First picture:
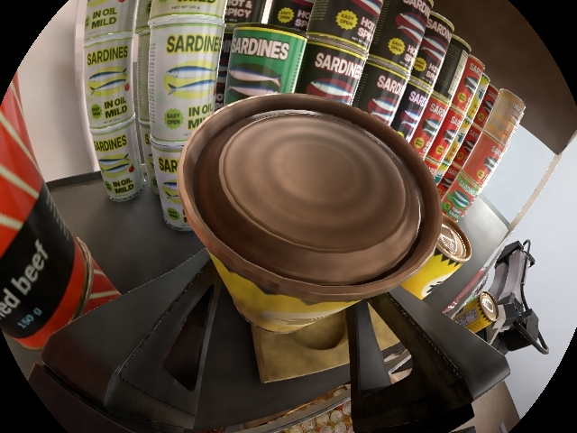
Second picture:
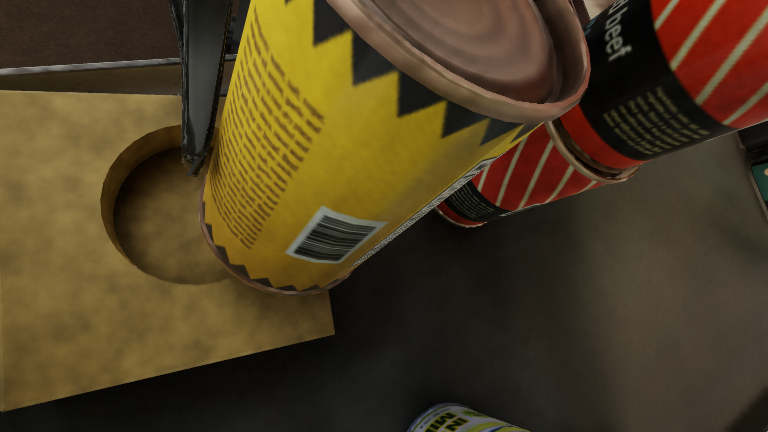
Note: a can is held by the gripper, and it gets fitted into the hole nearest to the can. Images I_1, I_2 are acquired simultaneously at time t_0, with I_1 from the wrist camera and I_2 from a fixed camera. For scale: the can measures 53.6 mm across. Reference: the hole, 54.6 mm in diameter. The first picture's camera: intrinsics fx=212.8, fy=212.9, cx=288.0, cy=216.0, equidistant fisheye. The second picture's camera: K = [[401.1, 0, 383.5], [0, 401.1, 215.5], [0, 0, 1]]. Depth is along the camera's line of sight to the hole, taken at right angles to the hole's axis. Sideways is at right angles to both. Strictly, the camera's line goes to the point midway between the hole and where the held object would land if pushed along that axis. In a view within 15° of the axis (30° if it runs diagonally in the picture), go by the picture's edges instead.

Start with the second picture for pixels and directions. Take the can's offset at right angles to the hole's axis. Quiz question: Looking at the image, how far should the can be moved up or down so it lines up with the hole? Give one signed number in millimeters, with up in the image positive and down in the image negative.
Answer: +5.4 mm
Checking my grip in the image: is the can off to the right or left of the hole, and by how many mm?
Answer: Right, 27.1 mm
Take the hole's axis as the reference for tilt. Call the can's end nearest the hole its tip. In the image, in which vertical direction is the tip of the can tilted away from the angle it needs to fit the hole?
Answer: Down
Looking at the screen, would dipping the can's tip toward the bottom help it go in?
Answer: No
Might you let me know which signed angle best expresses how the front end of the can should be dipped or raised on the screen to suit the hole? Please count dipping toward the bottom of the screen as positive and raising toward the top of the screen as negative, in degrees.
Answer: -13°
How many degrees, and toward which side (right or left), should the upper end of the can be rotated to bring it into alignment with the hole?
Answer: 5° to the left
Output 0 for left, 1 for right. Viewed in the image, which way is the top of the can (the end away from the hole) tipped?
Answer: 1
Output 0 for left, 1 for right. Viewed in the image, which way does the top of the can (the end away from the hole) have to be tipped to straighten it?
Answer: 0
